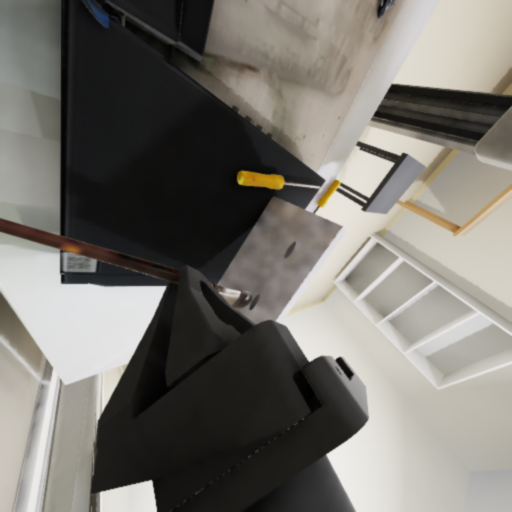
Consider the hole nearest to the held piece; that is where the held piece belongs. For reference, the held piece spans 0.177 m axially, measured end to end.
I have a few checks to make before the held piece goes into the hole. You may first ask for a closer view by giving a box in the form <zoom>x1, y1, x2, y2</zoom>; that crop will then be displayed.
<zoom>200, 260, 300, 360</zoom>
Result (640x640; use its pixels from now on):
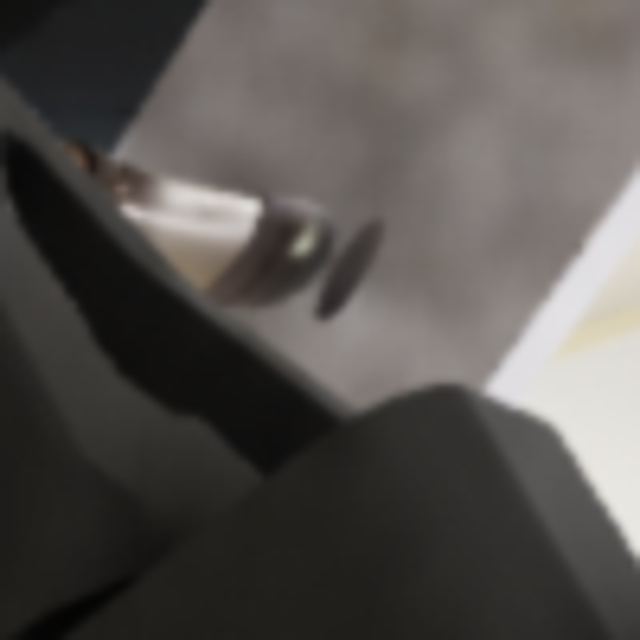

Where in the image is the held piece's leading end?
[320, 271]

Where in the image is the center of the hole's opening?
[349, 270]

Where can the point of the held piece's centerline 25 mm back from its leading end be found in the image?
[246, 247]

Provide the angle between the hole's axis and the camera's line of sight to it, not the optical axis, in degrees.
36.9°

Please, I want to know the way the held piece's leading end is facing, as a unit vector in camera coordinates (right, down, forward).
[0.43, 0.37, 0.82]

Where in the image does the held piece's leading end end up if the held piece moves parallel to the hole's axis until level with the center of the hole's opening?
[357, 275]

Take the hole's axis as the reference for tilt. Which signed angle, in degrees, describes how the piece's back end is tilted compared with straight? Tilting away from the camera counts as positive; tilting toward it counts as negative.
-10.0°

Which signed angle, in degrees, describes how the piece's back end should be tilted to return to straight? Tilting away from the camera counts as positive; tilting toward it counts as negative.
+10.0°

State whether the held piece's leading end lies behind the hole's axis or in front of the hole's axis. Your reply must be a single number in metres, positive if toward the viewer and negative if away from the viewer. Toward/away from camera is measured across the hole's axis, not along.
0.0019

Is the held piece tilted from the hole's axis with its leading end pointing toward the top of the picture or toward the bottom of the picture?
Down

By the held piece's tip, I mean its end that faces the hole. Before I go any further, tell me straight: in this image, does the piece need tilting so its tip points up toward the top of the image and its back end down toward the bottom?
Yes
